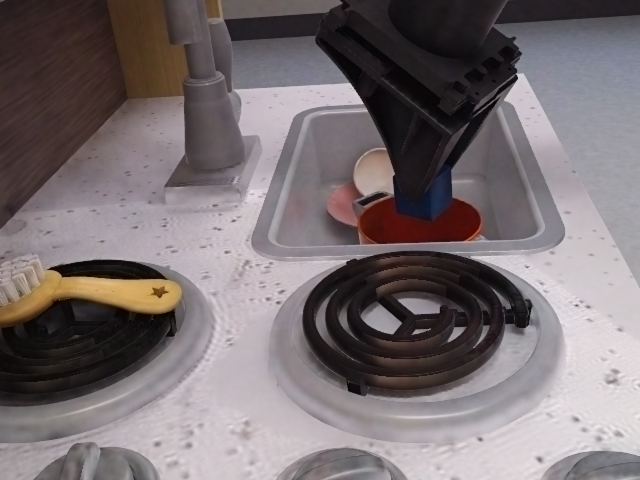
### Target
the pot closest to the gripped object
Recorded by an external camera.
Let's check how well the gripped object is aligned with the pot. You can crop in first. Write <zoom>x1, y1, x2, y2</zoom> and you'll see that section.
<zoom>340, 90, 600, 350</zoom>
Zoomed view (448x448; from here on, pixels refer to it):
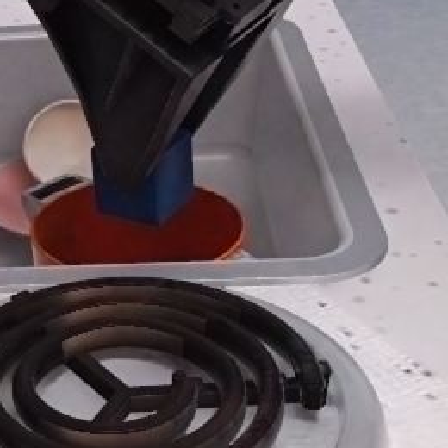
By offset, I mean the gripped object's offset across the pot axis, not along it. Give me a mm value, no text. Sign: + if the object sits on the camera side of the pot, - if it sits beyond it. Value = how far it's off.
4.8
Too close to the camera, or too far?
Too close.
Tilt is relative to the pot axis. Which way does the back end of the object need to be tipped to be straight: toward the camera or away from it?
The back end needs to be tipped away from the camera.
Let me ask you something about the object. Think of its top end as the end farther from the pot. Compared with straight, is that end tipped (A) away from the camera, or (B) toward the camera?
B
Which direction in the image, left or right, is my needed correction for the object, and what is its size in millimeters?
Left, 3.5 mm
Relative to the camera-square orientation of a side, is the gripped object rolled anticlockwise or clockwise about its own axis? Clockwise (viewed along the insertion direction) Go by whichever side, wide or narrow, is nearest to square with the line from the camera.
clockwise
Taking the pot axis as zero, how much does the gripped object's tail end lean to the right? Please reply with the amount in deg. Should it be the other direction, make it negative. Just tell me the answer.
-3
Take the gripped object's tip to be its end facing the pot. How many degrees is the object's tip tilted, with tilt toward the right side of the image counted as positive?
3°
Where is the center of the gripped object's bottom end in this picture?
(145, 204)
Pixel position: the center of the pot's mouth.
(136, 224)
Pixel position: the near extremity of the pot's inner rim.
(137, 276)
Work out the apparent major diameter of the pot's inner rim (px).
208
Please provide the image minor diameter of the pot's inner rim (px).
96
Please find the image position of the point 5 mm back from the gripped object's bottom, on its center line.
(144, 193)
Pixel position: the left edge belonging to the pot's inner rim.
(33, 226)
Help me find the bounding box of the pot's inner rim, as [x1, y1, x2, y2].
[33, 179, 241, 275]
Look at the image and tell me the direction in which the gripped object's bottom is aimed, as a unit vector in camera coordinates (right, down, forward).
[0.13, 0.85, 0.52]
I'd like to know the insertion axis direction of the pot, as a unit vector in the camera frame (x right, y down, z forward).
[0.08, 0.87, 0.49]
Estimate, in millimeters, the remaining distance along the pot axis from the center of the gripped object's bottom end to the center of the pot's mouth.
11.0 mm
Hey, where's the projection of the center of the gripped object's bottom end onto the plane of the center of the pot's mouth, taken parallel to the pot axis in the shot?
(145, 229)
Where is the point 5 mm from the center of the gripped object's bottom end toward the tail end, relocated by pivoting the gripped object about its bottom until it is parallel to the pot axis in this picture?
(145, 193)
